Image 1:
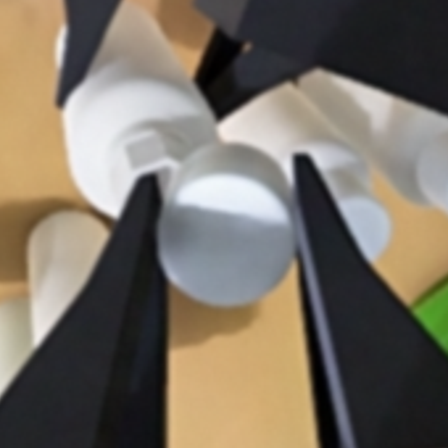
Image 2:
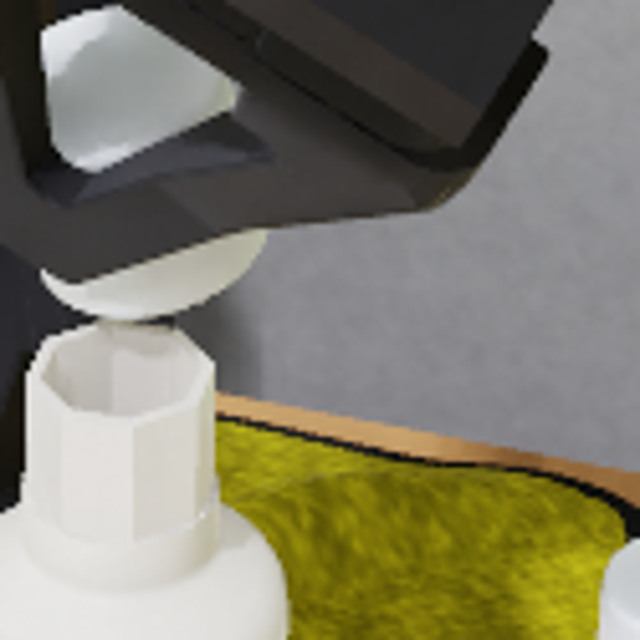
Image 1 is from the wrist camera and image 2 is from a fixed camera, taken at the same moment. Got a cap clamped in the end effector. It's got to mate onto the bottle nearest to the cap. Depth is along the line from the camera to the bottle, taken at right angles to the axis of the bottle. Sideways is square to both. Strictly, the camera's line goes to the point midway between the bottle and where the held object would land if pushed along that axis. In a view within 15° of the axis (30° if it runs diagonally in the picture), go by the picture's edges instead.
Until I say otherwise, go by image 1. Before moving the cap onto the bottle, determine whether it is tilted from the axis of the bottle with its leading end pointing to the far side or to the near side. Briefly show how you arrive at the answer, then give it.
Leading end at [230, 202]
20 mm back along its center line: [227, 238]
If it were straight, that would be at [255, 249]
The difference has a component of 19.6 px to the near side
At about 4.89 px/mm, that's 19.6 / 4.89 = 4.0 mm
Its rear end leans asin(4.0 / 20) = 12° that way, so its leading end points to the far side
Final answer: far side
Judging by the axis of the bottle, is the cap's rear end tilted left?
yes
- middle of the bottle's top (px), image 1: [164, 203]
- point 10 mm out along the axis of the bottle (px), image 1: [172, 224]
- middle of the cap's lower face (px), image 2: [154, 238]
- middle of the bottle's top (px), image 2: [120, 370]
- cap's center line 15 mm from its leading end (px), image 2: [121, 134]
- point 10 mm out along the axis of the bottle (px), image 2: [120, 292]
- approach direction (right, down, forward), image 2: [0.00, 0.81, 0.58]
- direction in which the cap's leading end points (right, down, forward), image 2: [0.23, 0.70, 0.68]
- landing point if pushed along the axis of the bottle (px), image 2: [154, 310]
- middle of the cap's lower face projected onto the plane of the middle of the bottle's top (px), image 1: [220, 184]
